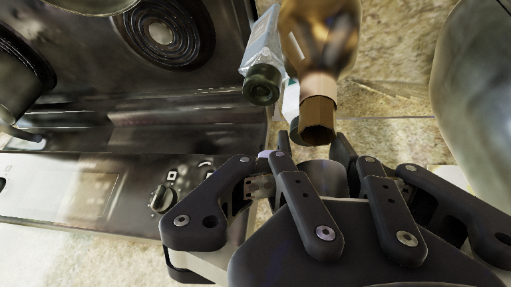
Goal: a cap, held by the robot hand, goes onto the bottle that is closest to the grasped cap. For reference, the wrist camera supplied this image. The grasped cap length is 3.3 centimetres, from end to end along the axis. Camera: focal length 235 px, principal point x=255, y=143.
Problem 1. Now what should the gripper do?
Swing the cap's back end 5 degrees to the left and 5 degrees nearer to the camera, pivoting on its leading end. Shift the cap 4.1 mm further from the camera. Then slide it straight on.
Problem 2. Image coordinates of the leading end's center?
x=317, y=170
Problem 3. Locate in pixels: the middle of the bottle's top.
x=317, y=135
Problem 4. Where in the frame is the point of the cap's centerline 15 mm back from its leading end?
x=319, y=194
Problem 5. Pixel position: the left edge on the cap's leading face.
x=291, y=170
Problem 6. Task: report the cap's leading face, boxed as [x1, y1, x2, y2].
[291, 157, 345, 180]
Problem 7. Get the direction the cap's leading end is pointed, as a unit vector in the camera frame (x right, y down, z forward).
[0.06, -0.85, 0.52]
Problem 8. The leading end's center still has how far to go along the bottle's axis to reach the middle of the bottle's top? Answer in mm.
28.8 mm
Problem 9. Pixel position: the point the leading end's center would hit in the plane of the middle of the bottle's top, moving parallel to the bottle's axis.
x=318, y=132
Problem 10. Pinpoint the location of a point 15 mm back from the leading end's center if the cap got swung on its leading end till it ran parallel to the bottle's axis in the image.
x=317, y=193
